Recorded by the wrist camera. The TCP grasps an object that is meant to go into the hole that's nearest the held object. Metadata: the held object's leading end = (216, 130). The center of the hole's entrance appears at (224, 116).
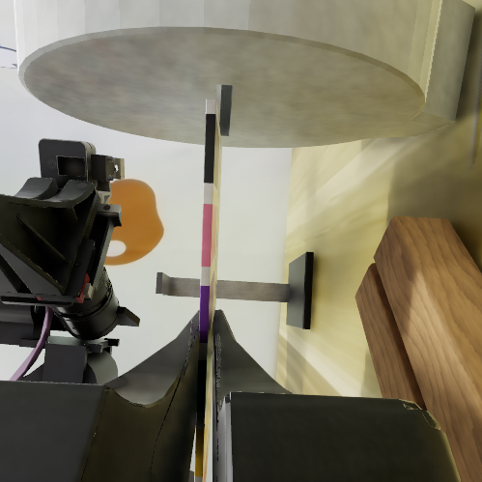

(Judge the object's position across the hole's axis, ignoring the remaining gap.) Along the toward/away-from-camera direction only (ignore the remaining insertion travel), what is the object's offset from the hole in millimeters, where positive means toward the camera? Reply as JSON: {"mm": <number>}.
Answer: {"mm": 17.3}
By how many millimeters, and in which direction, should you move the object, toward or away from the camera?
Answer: 17.3 mm away from the camera
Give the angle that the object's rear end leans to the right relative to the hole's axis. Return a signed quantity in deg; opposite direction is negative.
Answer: 1
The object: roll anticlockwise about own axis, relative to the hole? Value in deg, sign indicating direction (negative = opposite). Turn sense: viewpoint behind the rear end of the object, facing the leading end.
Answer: 1
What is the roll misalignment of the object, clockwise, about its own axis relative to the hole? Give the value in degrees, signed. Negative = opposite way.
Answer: -1
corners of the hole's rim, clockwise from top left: (216, 84), (233, 85), (229, 136), (219, 135)
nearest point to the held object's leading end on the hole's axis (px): (223, 139)
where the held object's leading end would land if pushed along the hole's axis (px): (217, 105)
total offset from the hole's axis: 17.5 mm
